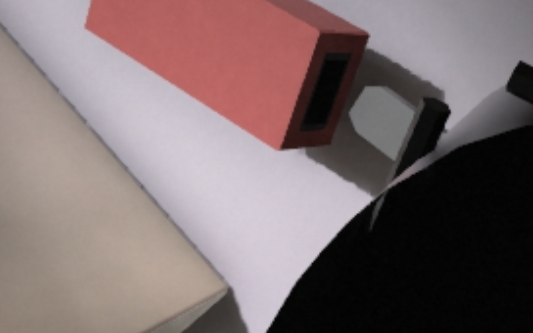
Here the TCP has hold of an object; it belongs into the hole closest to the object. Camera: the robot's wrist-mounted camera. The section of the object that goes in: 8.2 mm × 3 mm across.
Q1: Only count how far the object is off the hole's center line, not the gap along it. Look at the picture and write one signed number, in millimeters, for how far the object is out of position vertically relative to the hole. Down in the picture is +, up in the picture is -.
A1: -1.6 mm

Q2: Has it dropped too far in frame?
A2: No

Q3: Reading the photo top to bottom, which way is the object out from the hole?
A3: Toward the top

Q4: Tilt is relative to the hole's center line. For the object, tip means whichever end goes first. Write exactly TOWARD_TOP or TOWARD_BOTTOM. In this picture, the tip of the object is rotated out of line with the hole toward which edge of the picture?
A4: TOWARD_TOP

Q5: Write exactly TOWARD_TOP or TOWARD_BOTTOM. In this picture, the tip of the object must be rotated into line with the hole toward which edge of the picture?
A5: TOWARD_BOTTOM

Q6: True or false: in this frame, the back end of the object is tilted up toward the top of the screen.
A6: False

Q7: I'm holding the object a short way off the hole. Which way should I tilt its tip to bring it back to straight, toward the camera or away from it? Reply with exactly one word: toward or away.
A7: away

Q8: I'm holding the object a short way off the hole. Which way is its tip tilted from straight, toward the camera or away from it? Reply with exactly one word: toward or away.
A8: toward

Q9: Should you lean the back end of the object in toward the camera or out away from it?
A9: toward
